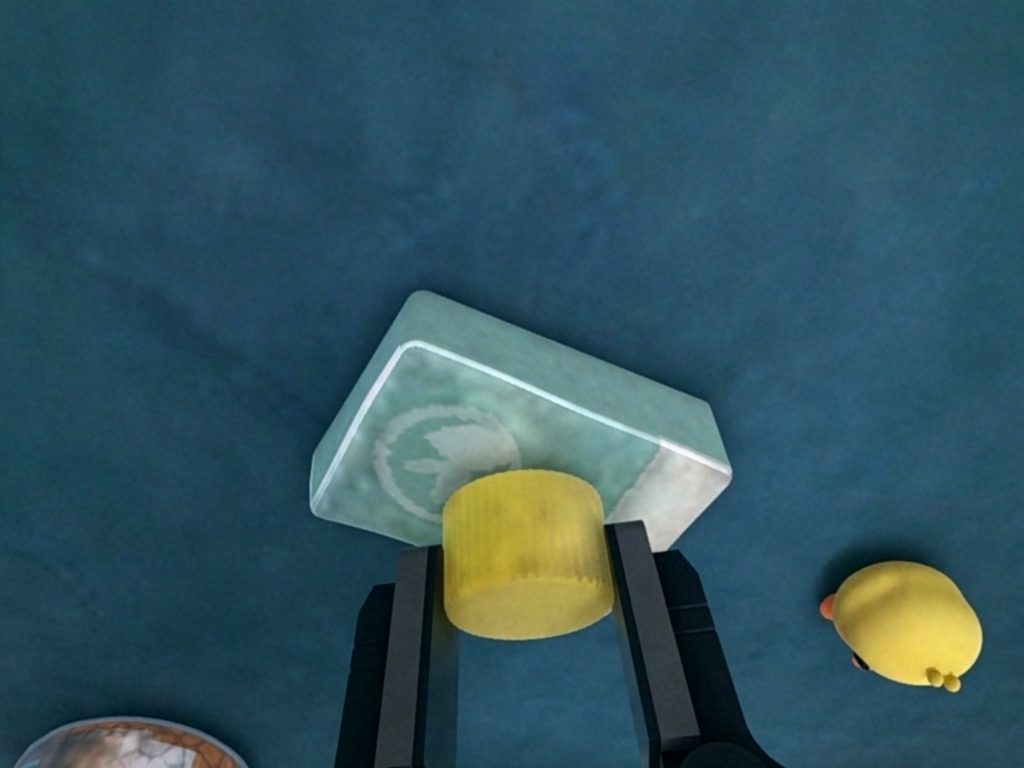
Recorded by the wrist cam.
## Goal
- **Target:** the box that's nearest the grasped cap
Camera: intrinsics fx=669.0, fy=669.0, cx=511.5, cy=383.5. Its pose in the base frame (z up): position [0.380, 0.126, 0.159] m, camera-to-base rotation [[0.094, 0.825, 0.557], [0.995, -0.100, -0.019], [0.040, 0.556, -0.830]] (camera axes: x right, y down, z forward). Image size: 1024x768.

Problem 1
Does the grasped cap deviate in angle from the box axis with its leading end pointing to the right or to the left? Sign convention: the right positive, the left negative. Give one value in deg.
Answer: 0
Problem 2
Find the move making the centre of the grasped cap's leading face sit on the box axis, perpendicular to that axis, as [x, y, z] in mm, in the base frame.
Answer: [4.1, -0.2, 0.0]
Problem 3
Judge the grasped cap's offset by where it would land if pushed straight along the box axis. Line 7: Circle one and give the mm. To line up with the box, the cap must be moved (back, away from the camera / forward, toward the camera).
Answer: Back, away from the camera, 4.1 mm
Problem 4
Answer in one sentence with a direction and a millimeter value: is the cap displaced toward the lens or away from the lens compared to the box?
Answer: It is displaced 4.1 mm toward the lens.
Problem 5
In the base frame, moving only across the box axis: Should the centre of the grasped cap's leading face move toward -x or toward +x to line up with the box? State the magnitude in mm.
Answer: 4.1 mm +x
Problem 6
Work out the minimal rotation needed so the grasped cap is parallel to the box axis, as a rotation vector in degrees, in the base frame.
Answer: [0, -18, 0]
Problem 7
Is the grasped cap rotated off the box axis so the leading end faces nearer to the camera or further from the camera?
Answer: nearer
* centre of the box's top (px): (521, 502)
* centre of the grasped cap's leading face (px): (522, 510)
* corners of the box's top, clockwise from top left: (403, 335), (739, 479), (605, 621), (306, 524)
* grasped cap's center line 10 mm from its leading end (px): (526, 559)
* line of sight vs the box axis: 44°
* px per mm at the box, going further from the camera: 3.6
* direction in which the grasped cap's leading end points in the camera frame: [-0.06, -0.78, 0.62]
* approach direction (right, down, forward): [-0.04, -0.56, 0.83]
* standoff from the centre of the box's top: 6.2 mm
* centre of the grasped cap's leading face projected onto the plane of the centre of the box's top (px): (520, 487)
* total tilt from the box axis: 18°
